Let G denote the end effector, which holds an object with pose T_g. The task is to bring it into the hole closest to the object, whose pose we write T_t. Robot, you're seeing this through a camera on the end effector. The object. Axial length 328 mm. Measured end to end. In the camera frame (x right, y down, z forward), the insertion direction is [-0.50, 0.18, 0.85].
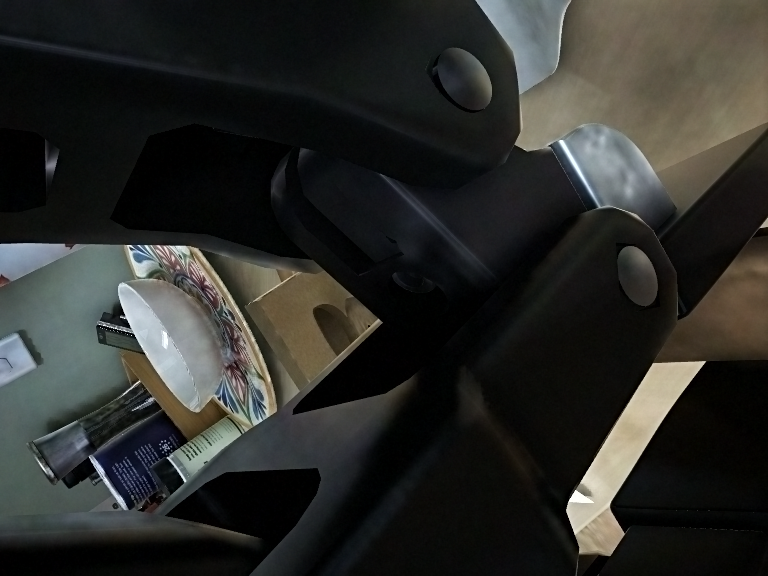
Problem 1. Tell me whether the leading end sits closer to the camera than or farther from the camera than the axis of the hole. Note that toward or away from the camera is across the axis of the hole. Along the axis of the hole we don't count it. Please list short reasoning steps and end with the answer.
Leading end at (365,325), hole at (340,334)
Gap along the axis ≈ 25.6 mm
Pushed straight in, it lands at (337,333)
Its miss has a component of 3.1 px closer to the camera
Scale that way ≈ 2.09 px/mm
Offset = 3.1 / 2.09 = 1.5 mm
Answer: Closer
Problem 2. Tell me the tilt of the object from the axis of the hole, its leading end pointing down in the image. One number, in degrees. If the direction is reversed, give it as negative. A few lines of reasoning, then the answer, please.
Leading end at (365,325)
10 mm back along its center line: (372,324)
If it were straight, that would be at (377,322)
The difference has a component of 1.3 px down in the image
At about 2.65 px/mm, that's 1.3 / 2.65 = 0.5 mm
Its back end leans asin(0.5 / 10) = 3° that way, so its leading end points up in the image
Answer: -3
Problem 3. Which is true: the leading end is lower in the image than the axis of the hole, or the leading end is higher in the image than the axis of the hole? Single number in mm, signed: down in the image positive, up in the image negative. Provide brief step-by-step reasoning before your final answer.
Leading end at (365,325), hole at (340,334)
Gap along the axis ≈ 25.6 mm
Pushed straight in, it lands at (337,333)
Its miss has a component of 1.9 px up in the image
Scale that way ≈ 2.34 px/mm
Offset = 1.9 / 2.34 = 0.8 mm
Answer: -0.8
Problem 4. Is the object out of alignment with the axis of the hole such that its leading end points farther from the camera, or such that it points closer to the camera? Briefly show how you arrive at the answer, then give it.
If it were straight, the object would be seen about 29° from end-on
It's seen about 16° from end-on
Its back end leans 29 - 16 = 13° closer to the camera, so its leading end points farther from the camera
Answer: Farther
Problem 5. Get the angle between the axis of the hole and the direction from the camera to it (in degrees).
27 degrees
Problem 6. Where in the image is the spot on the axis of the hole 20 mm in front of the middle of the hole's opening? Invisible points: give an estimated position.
(362,328)
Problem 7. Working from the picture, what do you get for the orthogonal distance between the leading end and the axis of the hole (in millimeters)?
1.7 mm
